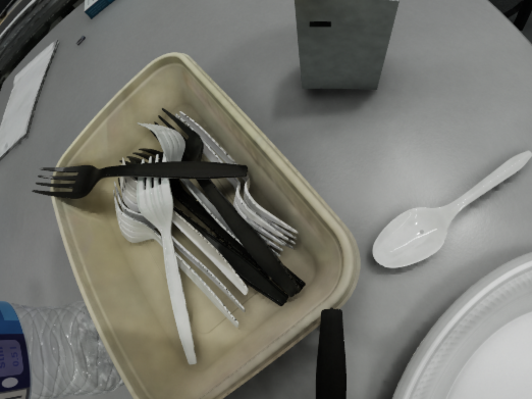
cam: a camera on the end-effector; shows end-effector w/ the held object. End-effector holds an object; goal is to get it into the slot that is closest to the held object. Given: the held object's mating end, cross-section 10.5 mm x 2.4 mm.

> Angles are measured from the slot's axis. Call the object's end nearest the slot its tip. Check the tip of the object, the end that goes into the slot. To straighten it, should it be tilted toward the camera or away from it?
Away from it

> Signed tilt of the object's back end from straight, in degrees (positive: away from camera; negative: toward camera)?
+3°

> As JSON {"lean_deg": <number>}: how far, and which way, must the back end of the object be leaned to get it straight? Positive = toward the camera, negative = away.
{"lean_deg": 3}

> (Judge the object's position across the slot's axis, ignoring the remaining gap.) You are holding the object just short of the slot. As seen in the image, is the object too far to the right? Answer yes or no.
Yes

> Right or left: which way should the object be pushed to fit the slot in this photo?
It should be pushed to the left.

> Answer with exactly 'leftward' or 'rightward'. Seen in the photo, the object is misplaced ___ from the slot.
rightward

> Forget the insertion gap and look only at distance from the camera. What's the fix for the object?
Move it away from the camera.
